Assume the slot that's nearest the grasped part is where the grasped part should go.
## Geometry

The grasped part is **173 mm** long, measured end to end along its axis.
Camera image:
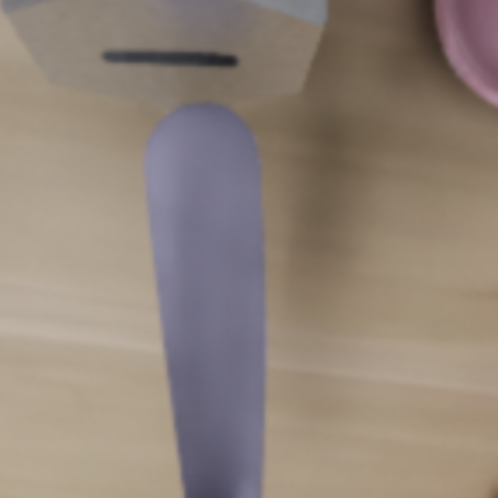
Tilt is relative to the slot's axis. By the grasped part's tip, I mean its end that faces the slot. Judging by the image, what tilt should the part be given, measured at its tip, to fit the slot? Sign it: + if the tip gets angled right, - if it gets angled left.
4°
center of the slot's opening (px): (170,58)
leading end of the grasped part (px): (201,103)
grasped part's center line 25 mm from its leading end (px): (207,257)
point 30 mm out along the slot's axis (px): (167,247)
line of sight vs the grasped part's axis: 72°
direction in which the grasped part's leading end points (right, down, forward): [-0.03, -0.99, -0.14]
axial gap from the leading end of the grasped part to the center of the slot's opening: 6.2 mm
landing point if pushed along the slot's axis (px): (202,64)
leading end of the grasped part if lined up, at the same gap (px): (169,98)
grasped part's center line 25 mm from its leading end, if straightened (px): (198,257)
